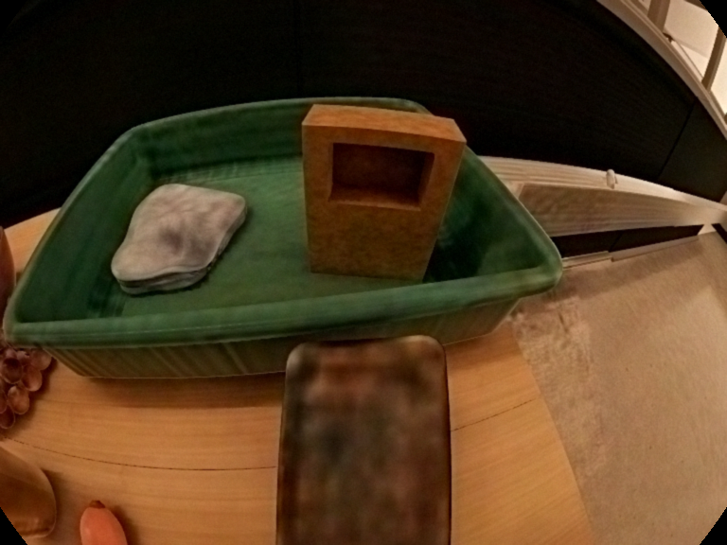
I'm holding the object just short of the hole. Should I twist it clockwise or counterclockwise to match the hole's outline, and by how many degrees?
Clockwise, 16 degrees.
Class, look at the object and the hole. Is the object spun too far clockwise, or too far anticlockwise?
anticlockwise
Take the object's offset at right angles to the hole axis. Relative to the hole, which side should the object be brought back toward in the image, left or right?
Right
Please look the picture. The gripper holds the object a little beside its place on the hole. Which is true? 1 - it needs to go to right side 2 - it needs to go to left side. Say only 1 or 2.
1
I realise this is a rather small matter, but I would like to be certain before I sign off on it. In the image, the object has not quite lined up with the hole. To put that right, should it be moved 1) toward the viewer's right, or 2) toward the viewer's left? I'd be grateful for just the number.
1
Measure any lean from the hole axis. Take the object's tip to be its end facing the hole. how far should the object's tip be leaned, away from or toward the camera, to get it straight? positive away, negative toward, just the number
+7°
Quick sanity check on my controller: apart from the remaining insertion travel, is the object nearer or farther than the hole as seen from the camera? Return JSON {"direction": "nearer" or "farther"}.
{"direction": "farther"}
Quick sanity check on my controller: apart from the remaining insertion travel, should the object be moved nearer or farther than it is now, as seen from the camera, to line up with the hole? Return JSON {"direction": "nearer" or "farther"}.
{"direction": "nearer"}
